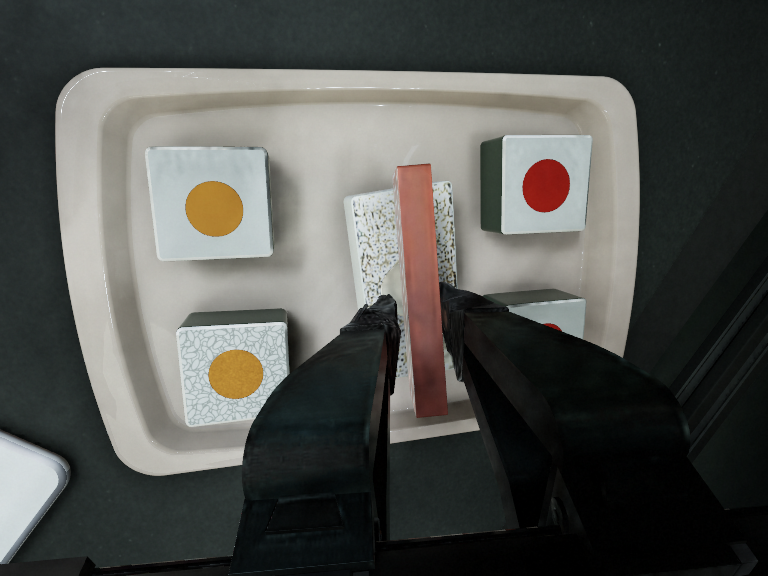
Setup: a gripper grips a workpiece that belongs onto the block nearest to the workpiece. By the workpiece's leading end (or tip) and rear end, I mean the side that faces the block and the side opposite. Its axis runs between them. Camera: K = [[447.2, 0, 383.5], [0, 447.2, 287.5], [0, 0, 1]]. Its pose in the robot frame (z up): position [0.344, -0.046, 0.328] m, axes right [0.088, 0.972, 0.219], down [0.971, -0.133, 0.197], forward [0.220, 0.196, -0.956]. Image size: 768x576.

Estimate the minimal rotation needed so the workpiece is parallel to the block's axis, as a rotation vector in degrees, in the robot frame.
[-10, 5, 0]
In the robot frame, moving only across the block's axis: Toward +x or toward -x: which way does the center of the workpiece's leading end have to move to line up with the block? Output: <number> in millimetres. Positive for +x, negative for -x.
2.1
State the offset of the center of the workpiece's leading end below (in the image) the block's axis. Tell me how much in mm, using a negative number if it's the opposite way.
-1.9
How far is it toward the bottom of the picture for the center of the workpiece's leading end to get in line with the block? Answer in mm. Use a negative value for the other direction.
1.9
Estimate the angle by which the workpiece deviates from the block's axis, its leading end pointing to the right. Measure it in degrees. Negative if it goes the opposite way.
10.7
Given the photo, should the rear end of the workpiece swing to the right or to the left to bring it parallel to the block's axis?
Right
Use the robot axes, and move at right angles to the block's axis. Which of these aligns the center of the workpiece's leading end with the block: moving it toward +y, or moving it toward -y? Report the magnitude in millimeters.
+y, 1.3 mm
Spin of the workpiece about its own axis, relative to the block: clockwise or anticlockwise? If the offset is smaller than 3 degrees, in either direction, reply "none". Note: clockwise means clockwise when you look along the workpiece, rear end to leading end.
none
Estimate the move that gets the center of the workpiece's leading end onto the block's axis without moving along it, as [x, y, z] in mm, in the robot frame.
[2.1, 1.3, 0.0]
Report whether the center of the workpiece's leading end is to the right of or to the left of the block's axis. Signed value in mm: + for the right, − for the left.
-1.5
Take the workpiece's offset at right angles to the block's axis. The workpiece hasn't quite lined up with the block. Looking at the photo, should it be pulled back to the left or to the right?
It should be pulled back to the right.
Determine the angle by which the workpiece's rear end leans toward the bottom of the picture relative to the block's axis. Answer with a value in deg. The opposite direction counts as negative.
-4.2
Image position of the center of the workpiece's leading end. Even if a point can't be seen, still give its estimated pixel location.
(414, 285)
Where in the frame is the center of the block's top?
(410, 285)
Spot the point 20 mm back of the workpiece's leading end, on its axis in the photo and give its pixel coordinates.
(421, 294)
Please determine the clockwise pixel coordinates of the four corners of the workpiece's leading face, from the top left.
(392, 175), (420, 173), (436, 389), (409, 391)
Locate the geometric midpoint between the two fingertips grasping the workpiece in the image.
(418, 297)
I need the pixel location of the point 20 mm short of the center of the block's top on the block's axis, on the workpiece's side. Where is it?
(427, 297)
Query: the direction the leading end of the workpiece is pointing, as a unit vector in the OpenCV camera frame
[-0.03, -0.13, 0.99]
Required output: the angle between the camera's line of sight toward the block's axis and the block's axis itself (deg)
19.6 degrees
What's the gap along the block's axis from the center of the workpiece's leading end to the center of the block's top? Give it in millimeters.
10.3 mm
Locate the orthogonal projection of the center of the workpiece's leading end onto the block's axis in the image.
(419, 291)
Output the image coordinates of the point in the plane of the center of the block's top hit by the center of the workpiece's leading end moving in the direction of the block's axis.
(406, 280)
